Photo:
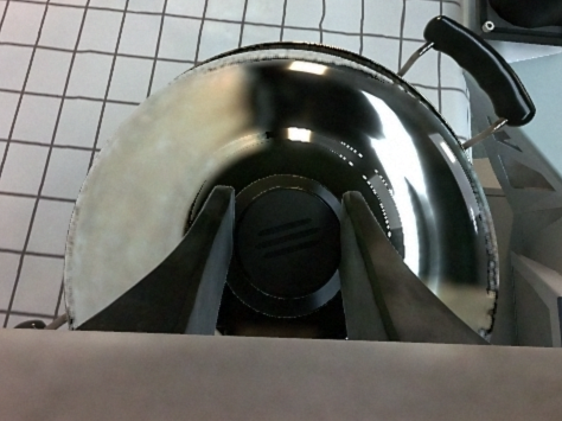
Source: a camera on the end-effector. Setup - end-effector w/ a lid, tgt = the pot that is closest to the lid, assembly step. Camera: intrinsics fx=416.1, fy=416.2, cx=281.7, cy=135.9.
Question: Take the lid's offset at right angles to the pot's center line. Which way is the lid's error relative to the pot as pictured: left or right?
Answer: Left
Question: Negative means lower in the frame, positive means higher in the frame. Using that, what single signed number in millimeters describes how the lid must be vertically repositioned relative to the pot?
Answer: +13.7 mm
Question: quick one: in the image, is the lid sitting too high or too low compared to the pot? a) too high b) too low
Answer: b
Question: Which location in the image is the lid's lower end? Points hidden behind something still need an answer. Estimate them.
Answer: (283, 244)
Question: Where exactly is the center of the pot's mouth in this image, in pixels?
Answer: (290, 220)
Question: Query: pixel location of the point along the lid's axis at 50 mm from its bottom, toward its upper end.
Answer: (285, 241)
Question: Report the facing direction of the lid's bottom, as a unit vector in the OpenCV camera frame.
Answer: [-0.02, 0.28, 0.96]
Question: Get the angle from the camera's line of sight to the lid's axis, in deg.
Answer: 2°
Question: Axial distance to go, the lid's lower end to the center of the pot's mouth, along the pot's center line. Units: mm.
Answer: Can't tell exactly when looking along the axis: about 22 to 48 mm. A side view would settle it.
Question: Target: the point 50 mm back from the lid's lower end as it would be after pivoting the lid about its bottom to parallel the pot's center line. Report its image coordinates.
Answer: (284, 243)
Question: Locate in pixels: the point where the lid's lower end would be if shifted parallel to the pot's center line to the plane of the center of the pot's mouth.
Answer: (282, 244)
